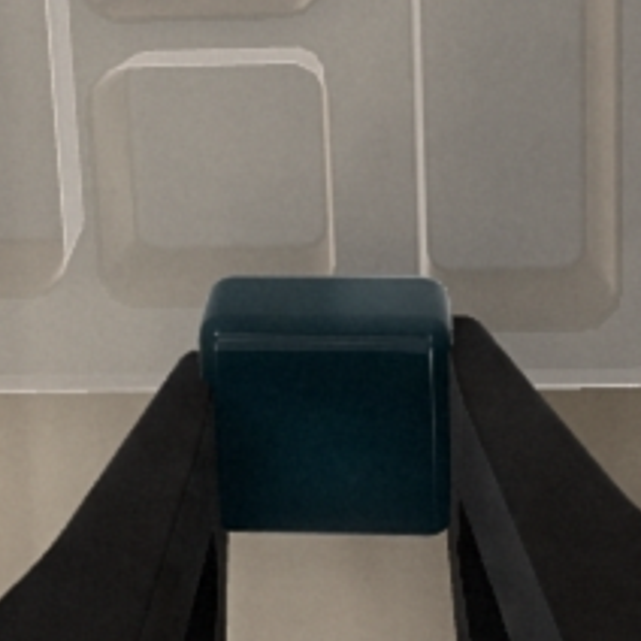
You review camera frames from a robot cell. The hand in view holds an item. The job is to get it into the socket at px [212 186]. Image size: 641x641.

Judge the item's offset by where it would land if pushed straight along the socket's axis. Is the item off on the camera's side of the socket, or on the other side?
the other side
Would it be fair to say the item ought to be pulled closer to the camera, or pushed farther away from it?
pulled
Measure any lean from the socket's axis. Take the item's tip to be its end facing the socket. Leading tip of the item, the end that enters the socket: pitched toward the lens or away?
Toward the lens
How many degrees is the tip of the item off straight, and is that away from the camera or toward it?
8°, toward the camera
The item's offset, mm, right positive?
14.1 mm
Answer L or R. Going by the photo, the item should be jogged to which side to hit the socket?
L
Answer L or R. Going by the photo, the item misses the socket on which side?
R
